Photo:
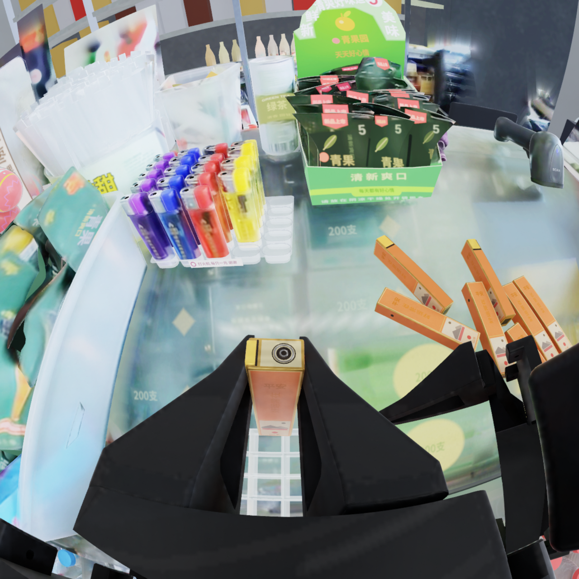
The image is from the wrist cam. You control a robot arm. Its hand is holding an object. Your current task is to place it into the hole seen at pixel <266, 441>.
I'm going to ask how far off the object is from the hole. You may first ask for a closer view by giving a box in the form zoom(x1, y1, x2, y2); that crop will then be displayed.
zoom(220, 360, 320, 460)
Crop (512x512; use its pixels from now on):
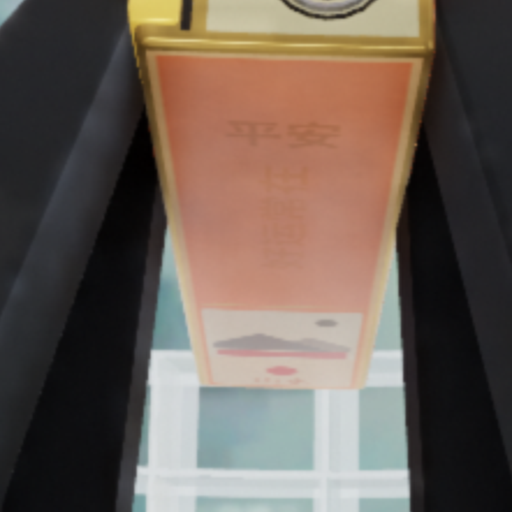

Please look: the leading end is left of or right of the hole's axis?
Right

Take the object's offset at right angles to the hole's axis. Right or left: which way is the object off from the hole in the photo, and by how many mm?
Right, 6 mm

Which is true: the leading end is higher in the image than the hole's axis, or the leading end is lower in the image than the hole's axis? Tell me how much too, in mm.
Higher, 7 mm

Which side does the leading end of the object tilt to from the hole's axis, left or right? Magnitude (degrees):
Left, 7°

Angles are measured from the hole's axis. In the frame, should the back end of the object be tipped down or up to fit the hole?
down
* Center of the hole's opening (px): [238, 415]
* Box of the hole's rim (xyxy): [157, 359, 320, 470]
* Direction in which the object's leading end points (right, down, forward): [-0.04, 0.67, 0.74]
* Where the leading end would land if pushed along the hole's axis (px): [296, 357]
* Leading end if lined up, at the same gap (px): [221, 401]
